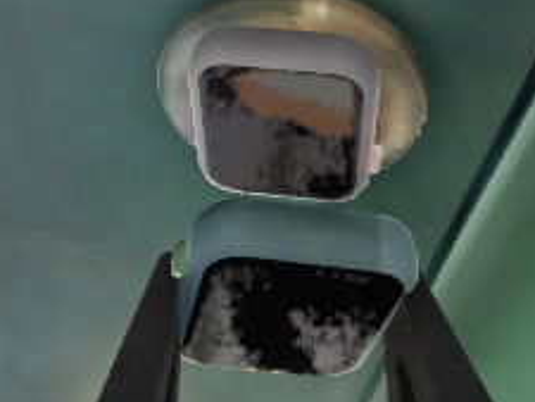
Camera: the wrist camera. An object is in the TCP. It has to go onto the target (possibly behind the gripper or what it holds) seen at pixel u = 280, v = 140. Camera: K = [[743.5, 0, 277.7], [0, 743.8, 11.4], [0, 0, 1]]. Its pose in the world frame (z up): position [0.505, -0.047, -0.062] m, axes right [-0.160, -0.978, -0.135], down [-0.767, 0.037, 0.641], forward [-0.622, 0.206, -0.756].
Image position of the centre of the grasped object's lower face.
[285, 273]
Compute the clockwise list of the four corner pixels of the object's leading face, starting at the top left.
[199, 188], [427, 218], [352, 338], [166, 319]
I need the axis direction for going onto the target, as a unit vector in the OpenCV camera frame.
[0.14, -0.64, 0.76]
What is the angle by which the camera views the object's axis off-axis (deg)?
61
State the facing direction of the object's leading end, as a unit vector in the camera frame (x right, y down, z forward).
[0.00, -0.66, 0.75]
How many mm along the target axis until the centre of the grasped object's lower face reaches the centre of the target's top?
26 mm
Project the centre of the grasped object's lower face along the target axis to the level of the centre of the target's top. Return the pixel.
[302, 154]
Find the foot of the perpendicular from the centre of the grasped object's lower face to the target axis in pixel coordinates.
[259, 258]
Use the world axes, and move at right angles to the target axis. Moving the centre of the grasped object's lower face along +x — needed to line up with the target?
Yes
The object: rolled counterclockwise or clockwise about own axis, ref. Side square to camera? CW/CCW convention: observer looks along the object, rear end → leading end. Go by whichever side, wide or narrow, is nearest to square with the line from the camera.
Clockwise
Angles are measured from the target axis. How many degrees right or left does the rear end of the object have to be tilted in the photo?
8° left.
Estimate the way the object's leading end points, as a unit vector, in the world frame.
[0.04, 0.13, -0.99]
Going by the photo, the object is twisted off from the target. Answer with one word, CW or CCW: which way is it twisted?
CW
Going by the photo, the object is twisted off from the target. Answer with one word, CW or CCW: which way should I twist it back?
CCW
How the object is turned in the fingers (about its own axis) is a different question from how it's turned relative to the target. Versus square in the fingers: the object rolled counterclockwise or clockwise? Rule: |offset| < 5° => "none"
Clockwise
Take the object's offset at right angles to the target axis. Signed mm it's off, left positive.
-5 mm
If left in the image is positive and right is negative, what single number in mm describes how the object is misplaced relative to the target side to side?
-5 mm
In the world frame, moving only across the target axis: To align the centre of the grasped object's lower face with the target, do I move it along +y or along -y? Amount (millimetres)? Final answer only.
4 mm +y
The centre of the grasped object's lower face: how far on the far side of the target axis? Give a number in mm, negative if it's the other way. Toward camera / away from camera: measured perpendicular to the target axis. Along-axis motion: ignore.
3
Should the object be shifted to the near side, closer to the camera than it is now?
Yes
